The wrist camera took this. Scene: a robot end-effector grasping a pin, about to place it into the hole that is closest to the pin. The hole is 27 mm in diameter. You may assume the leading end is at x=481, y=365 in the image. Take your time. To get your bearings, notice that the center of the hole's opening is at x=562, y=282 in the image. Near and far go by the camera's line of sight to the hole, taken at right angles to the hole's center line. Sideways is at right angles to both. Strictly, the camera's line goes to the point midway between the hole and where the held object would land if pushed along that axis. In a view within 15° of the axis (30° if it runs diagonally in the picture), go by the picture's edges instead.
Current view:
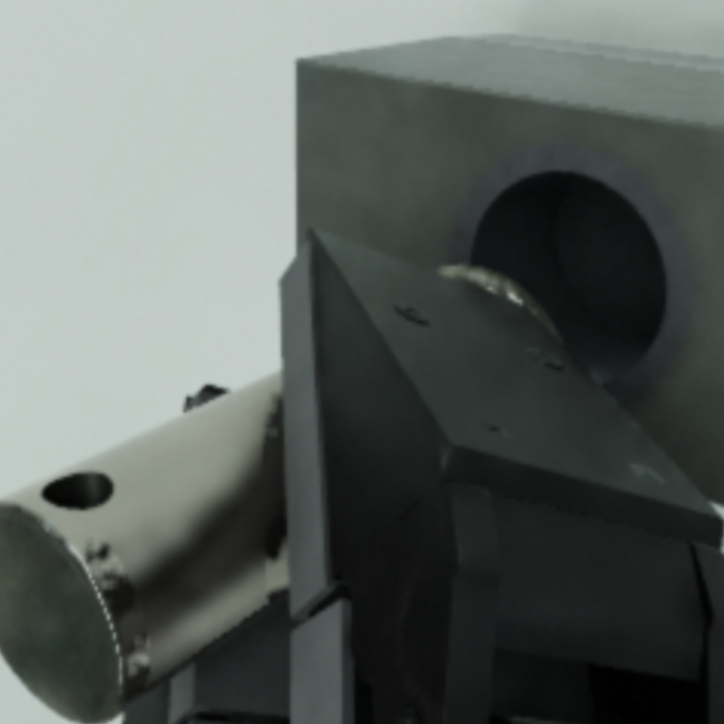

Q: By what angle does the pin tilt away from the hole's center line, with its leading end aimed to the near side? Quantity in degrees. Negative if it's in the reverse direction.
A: +0.2
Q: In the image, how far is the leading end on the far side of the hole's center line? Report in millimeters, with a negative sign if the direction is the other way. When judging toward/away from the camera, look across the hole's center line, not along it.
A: +9
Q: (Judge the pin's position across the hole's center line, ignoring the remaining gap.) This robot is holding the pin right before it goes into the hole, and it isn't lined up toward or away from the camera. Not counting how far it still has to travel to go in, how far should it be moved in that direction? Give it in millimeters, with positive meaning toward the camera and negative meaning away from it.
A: +9 mm
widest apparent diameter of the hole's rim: 220 px
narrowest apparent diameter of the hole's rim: 189 px
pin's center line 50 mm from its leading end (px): x=176, y=539
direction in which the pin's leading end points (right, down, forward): [0.60, -0.34, 0.73]
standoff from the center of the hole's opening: 10 mm
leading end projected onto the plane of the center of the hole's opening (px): x=523, y=341
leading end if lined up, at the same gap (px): x=520, y=303
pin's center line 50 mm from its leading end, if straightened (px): x=177, y=539
